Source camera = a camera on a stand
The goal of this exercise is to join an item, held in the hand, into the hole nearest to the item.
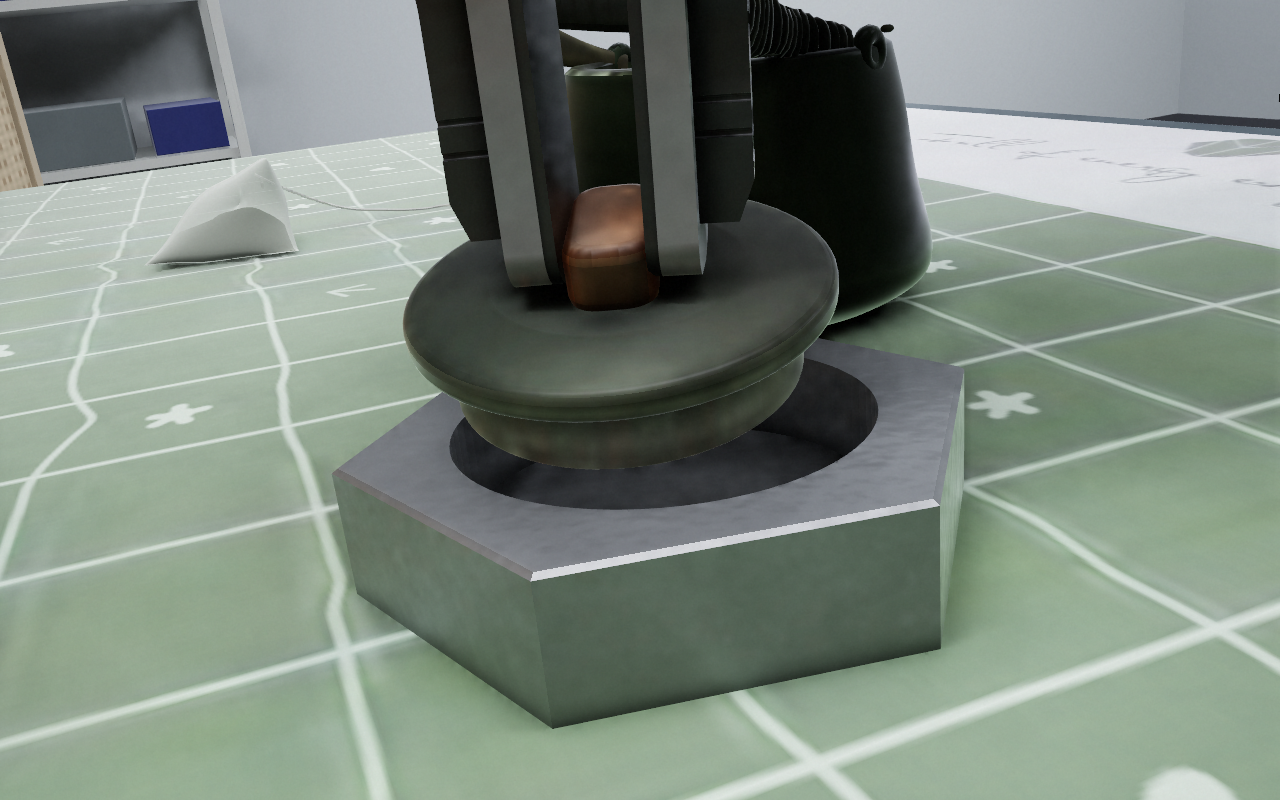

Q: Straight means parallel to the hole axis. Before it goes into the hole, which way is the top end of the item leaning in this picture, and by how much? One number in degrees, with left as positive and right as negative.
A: 2°
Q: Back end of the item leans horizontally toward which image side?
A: Left
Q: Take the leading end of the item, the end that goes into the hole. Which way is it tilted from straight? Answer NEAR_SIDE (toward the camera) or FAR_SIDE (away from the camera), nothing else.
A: FAR_SIDE
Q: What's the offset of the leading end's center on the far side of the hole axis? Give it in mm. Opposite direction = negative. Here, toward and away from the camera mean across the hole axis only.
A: 3
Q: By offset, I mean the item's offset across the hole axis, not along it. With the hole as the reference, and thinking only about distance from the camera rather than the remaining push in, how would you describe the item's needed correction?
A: Closer to the camera
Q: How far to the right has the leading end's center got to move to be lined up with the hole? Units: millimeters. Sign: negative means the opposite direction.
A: 4
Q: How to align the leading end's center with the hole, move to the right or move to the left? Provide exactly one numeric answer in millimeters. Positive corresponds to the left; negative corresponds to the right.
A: -4
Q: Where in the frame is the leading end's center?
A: (630, 366)
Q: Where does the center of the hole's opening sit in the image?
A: (661, 415)
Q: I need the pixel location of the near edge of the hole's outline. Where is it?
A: (674, 506)
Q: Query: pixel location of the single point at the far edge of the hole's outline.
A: (653, 351)
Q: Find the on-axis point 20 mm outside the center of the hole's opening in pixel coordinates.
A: (648, 278)
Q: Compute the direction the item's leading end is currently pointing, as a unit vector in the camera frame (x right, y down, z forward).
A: [0.12, 0.83, 0.54]
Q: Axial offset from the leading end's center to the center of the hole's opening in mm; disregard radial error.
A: 7 mm
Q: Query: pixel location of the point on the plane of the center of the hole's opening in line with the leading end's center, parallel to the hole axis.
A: (634, 410)
